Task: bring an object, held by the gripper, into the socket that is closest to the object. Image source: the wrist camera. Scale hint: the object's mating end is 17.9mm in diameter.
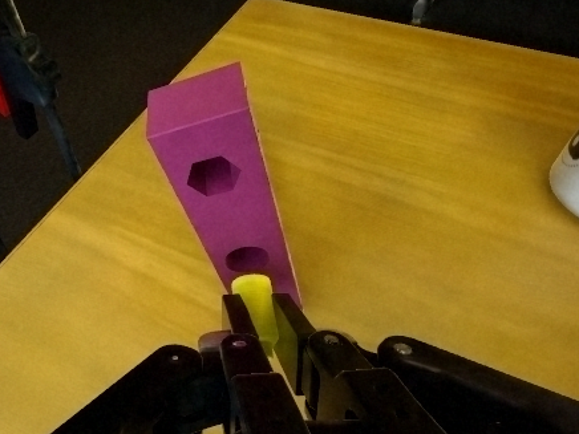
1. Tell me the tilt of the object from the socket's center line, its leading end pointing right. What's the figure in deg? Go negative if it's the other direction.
1

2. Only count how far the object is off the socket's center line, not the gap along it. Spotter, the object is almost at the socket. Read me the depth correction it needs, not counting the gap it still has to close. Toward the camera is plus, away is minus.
+1.6 mm

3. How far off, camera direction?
1.6 mm too far from the camera.

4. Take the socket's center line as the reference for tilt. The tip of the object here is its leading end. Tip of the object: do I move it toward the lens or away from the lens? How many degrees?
Away from the lens, 6°

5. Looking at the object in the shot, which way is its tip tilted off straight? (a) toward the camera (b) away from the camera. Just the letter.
a
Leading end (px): (250, 282)
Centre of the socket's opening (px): (247, 260)
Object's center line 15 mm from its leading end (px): (255, 316)
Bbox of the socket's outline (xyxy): [224, 246, 269, 272]
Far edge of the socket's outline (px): (248, 272)
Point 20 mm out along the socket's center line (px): (252, 301)
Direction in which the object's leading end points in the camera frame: [-0.03, -0.84, 0.54]
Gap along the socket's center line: 10.4 mm
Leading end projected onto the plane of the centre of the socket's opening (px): (247, 262)
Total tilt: 6 degrees
